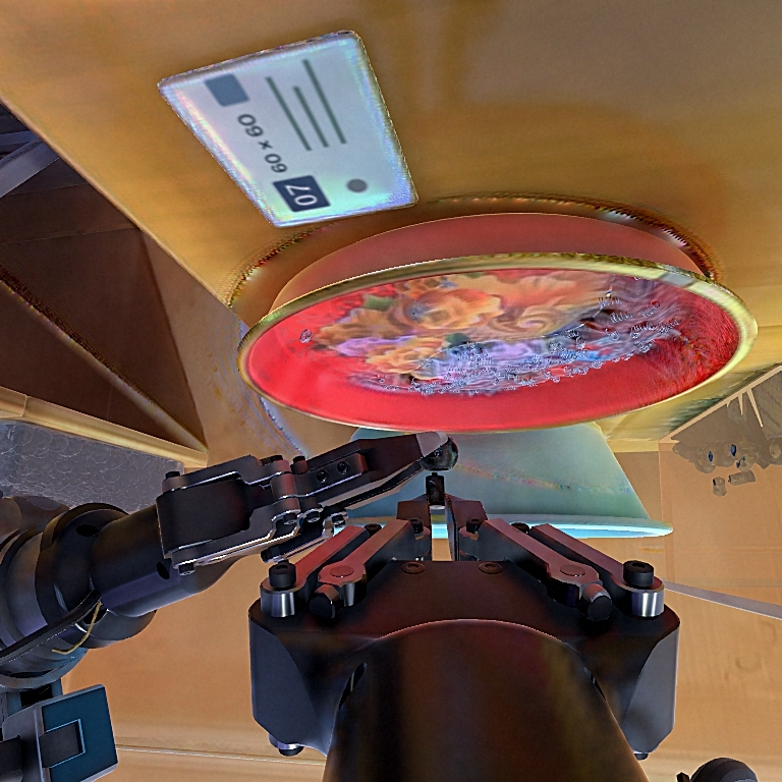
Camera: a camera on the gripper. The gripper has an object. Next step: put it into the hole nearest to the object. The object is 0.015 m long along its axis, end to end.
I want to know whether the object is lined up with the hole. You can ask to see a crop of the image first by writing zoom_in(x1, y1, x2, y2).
zoom_in(390, 440, 500, 550)
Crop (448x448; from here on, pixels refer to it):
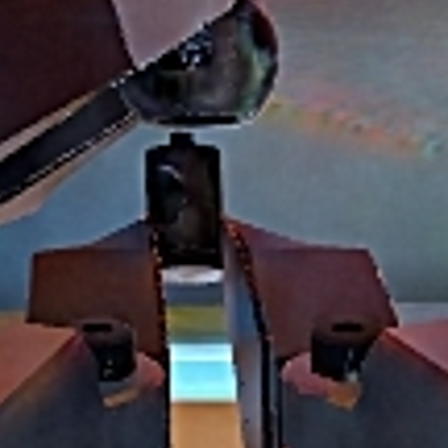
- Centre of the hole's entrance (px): (197, 121)
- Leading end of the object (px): (181, 133)
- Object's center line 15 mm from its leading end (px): (186, 272)
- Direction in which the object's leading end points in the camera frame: [0.00, -0.92, 0.40]
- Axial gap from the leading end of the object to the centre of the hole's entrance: 1 mm
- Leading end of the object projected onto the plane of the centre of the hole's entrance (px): (181, 124)
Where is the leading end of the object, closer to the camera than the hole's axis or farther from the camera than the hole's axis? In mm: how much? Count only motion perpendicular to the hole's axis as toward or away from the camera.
Unclear from this view: somewhere between 2 mm closer and 12 mm farther. I'd look again from closer, or from another side.
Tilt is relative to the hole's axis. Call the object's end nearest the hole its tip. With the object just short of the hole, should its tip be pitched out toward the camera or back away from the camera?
Out toward the camera
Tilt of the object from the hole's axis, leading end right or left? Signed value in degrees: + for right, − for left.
-0.6
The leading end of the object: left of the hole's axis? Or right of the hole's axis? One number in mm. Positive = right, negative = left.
-2
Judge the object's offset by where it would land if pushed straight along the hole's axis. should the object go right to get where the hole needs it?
yes
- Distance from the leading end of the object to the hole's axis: 3 mm
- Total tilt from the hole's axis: 6.8°
